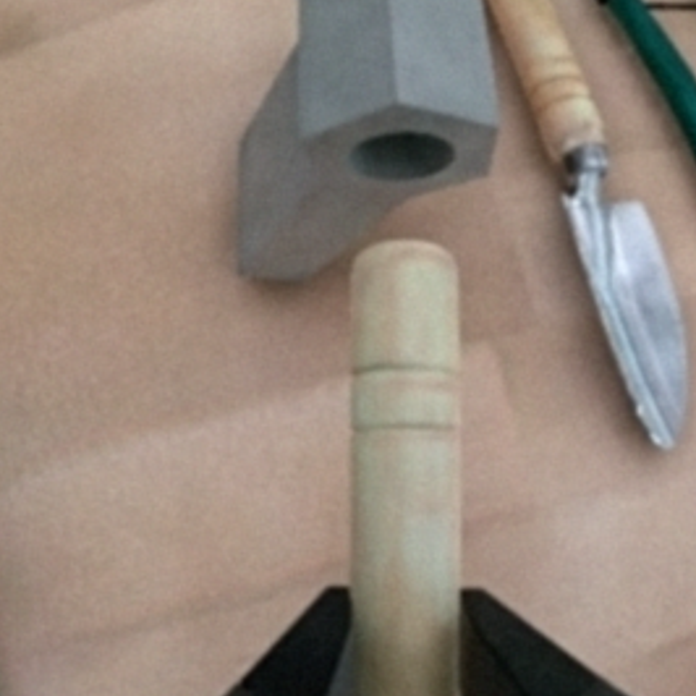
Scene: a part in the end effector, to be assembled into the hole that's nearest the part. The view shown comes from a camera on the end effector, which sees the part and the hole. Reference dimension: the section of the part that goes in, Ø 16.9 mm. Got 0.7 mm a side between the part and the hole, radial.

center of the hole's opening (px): (401, 158)
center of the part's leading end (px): (404, 250)
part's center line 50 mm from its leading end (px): (404, 566)
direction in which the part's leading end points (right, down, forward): [0.00, -1.00, 0.05]
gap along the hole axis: 17.1 mm
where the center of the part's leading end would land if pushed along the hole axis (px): (397, 157)
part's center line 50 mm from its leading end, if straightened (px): (423, 565)
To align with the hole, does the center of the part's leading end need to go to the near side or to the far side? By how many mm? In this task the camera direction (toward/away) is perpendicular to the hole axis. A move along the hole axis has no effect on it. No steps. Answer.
far side, 0.1 mm
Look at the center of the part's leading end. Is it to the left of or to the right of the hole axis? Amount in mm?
left, 0.6 mm
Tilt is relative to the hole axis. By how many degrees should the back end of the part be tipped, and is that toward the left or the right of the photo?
3°, toward the right.
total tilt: 3 degrees
